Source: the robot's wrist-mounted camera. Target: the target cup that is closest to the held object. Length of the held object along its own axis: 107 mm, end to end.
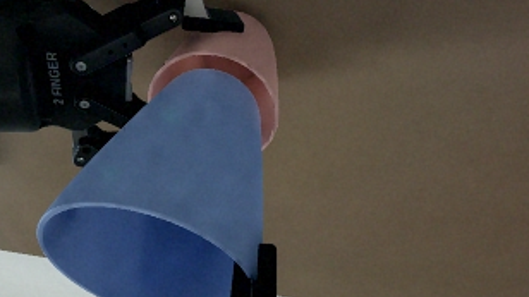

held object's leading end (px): [212, 111]
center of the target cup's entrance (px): [211, 115]
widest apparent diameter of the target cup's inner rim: 126 px
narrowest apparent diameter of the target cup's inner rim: 103 px
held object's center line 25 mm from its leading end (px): [201, 137]
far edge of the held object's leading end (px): [200, 143]
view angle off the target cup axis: 35.9°
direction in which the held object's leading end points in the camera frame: [0.21, -0.70, 0.69]
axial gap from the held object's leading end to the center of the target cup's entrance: 2 mm
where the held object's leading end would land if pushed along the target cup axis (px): [212, 109]
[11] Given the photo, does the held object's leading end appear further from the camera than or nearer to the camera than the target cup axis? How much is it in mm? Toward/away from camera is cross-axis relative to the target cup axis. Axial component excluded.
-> 5 mm nearer
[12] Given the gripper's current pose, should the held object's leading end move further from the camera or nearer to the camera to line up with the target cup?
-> further
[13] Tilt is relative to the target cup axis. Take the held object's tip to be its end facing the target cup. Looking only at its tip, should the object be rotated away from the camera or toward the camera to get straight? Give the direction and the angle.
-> Away from the camera, 1.9°
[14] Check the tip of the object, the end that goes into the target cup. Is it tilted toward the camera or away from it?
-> Toward the camera
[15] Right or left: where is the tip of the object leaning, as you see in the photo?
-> right
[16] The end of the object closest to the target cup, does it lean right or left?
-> It leans right.
